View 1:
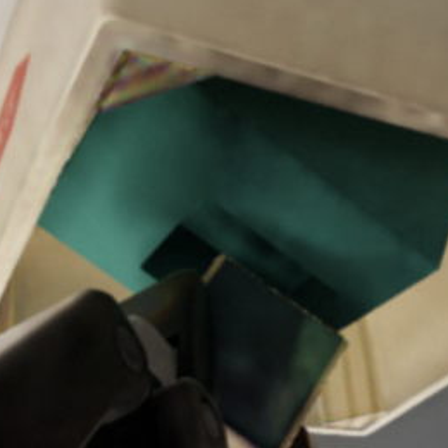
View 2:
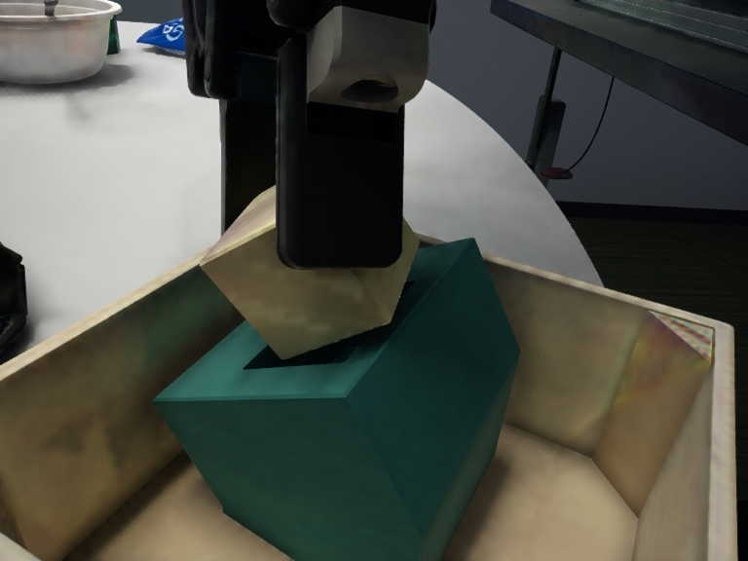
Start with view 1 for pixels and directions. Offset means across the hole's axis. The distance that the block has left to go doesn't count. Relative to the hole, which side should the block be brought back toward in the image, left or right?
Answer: Left

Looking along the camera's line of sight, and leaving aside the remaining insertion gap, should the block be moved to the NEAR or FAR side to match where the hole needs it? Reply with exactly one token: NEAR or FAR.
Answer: NEAR

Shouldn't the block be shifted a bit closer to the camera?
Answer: Yes

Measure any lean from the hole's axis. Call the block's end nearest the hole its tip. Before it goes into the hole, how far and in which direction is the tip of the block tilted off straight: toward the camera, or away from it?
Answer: 8.1° toward the camera

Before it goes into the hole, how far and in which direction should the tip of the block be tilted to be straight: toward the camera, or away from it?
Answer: 8.1° away from the camera

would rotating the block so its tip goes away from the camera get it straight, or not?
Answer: yes

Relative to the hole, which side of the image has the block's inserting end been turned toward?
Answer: Right

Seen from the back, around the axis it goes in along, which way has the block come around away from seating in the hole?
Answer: Counterclockwise

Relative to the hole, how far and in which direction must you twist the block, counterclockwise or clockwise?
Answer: Twist it 11.1° clockwise.
